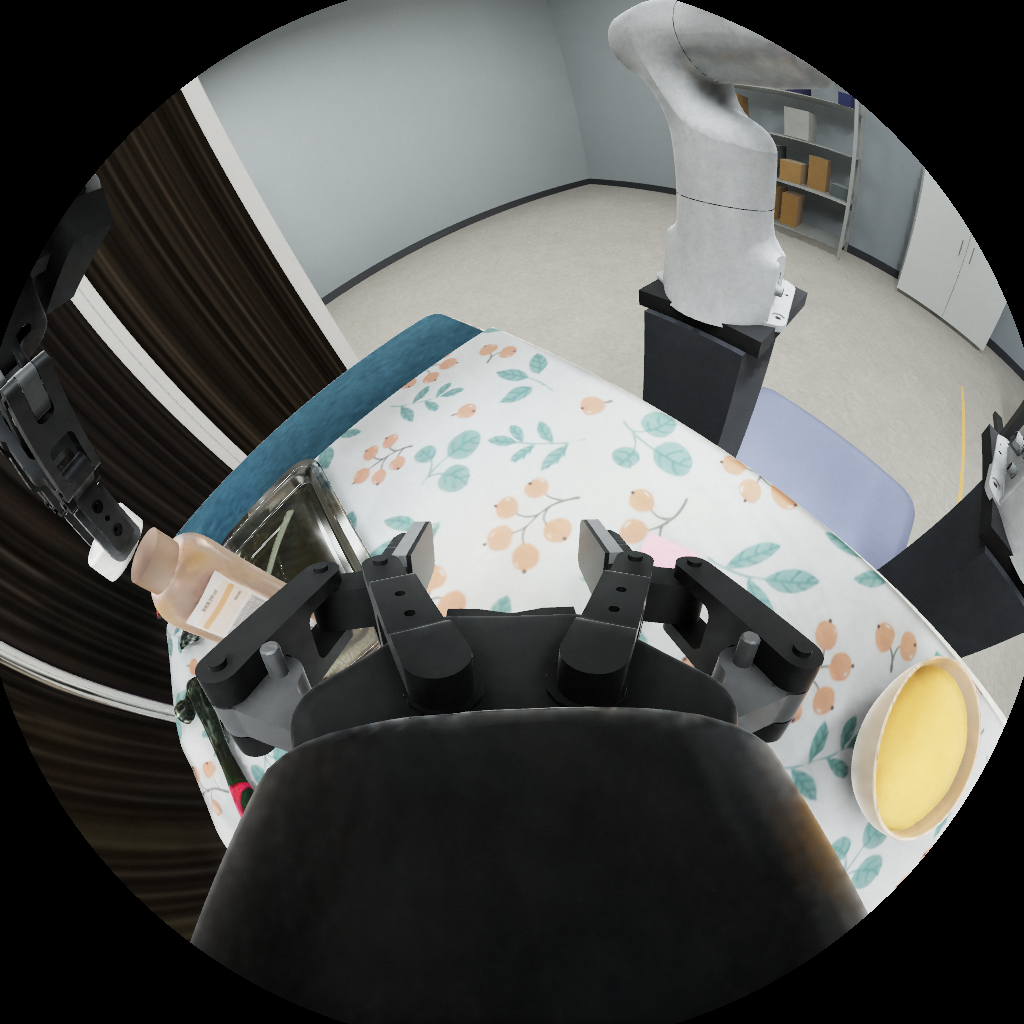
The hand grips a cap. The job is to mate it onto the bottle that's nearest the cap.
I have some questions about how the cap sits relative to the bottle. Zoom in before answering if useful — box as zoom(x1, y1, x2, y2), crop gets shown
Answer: zoom(80, 500, 220, 640)
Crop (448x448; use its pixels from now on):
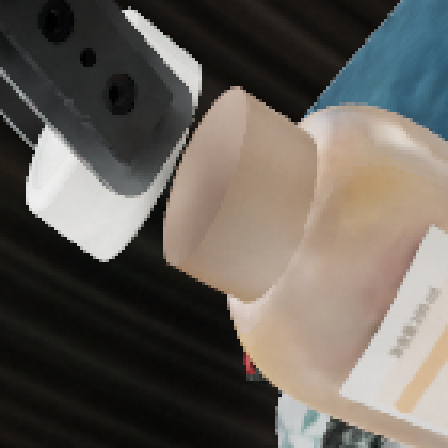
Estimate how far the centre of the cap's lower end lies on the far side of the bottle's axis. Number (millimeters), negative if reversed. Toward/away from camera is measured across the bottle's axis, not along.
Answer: -5.6
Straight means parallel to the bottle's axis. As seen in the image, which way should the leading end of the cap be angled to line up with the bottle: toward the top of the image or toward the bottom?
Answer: top
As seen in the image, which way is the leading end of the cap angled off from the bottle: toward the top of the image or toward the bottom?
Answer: bottom
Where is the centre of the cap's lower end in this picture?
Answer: (145, 158)
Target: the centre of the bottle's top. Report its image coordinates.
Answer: (202, 174)
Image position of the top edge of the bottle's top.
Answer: (239, 86)
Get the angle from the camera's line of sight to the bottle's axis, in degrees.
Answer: 72°
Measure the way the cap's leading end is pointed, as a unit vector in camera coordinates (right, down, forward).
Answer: [0.21, 0.56, 0.80]
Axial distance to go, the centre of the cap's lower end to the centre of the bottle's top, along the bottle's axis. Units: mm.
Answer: 14.4 mm
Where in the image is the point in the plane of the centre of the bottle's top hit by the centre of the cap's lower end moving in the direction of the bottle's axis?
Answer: (203, 193)
